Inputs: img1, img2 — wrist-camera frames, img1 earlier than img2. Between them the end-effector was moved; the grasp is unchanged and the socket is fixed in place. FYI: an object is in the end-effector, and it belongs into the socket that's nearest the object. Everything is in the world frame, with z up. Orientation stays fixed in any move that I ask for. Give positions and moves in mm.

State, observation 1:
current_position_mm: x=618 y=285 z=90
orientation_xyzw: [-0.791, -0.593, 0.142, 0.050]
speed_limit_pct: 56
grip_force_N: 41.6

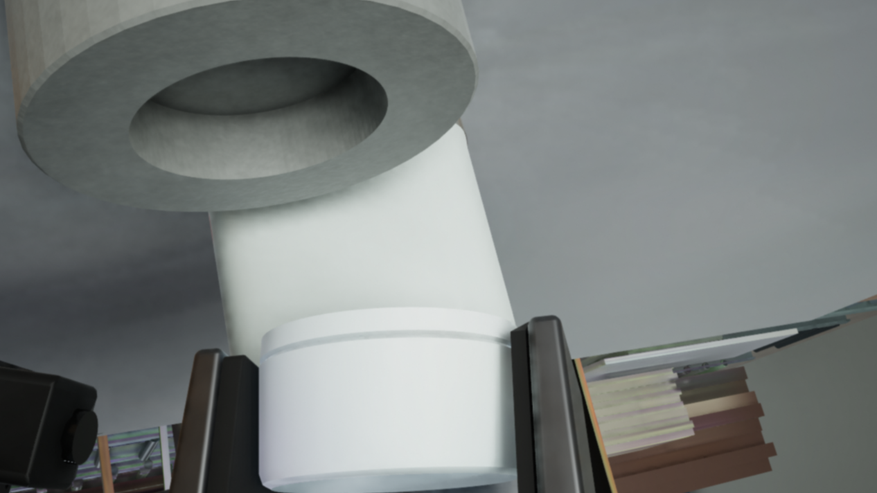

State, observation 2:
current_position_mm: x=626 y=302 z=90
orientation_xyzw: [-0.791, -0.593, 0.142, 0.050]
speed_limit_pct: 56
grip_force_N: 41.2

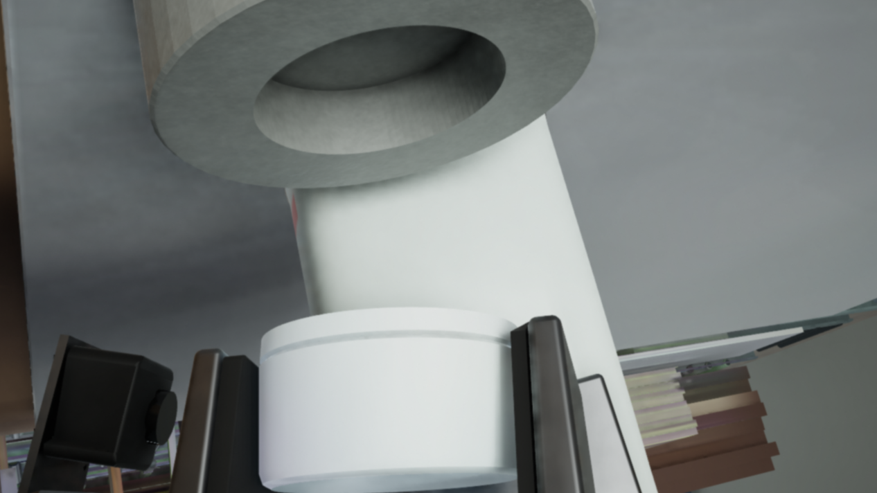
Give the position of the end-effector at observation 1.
x=618 y=285 z=90
